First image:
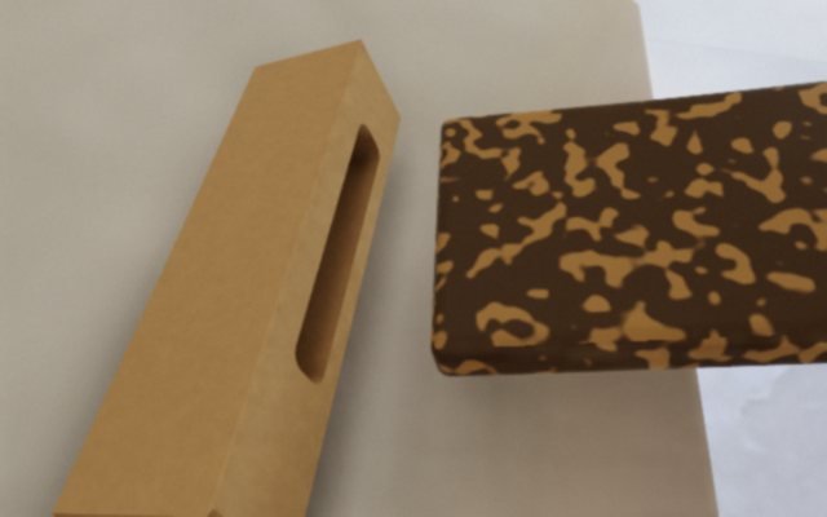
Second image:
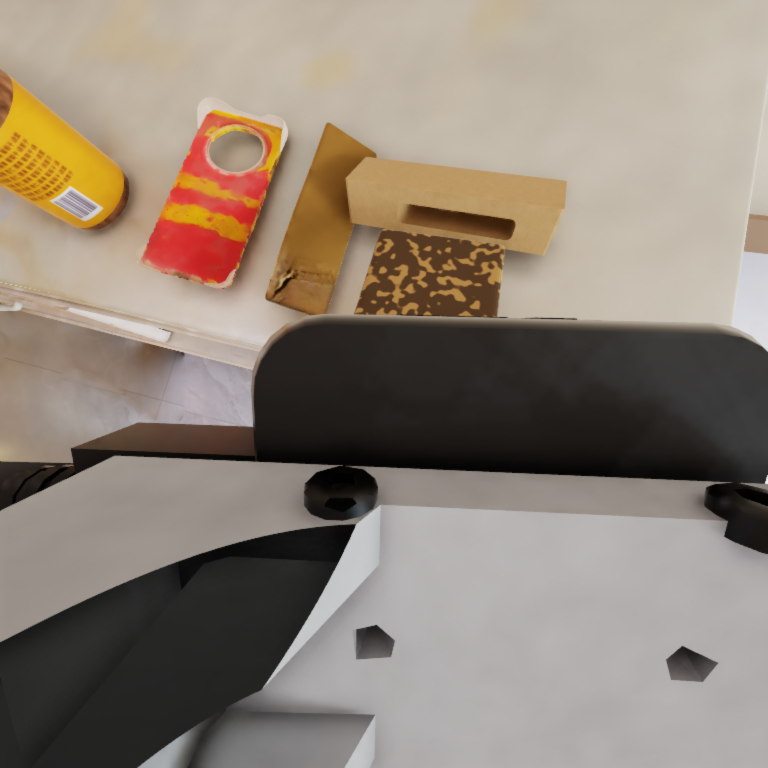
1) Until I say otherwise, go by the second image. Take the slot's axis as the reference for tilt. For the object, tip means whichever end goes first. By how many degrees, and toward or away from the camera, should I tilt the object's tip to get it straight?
10 degrees, away from the camera.

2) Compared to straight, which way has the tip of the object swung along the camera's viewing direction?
Toward the camera

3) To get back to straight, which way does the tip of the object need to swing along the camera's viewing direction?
Away from the camera

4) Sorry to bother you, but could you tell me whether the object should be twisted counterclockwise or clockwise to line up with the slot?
Counterclockwise

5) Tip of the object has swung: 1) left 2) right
1

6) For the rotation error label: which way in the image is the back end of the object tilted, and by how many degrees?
Right, 9°

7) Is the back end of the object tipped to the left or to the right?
right

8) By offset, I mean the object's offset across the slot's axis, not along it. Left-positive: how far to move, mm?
-1.7 mm

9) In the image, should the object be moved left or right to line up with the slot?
Right
